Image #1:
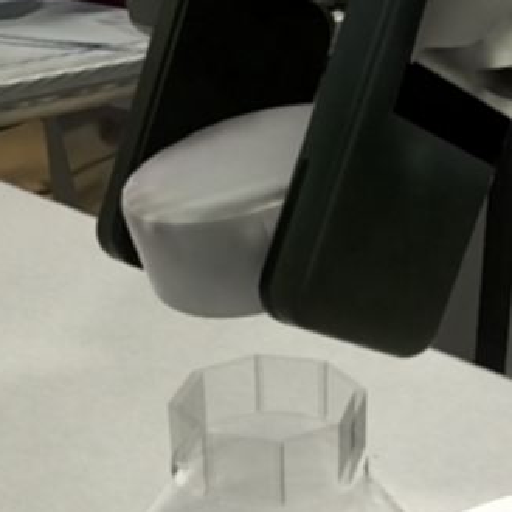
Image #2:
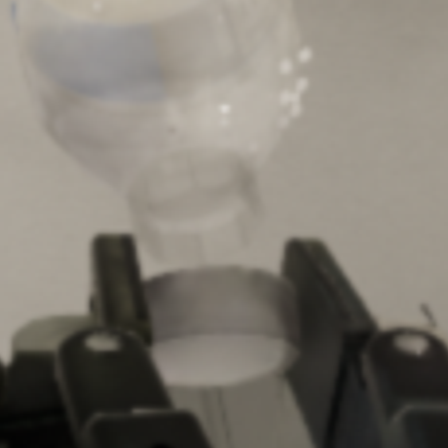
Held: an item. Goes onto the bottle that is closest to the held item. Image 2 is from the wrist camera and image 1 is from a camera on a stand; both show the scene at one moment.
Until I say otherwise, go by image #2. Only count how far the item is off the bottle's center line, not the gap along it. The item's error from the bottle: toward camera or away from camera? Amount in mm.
Toward camera, 3 mm.
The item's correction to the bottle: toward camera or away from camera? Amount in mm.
Away from camera, 3 mm.
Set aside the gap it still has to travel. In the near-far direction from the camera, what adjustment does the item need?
Move it farther from the camera.
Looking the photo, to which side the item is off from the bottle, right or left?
Left
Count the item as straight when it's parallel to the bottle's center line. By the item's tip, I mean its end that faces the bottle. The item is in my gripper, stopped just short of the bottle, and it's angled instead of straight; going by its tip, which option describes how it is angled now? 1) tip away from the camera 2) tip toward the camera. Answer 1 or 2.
2
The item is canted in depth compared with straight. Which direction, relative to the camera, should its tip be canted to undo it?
Away from the camera
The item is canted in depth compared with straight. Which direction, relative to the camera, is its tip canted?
Toward the camera
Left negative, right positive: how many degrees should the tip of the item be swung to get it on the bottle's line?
-8°
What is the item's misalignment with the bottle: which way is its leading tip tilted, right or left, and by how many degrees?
Right, 8 degrees
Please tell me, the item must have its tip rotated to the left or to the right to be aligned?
To the left.
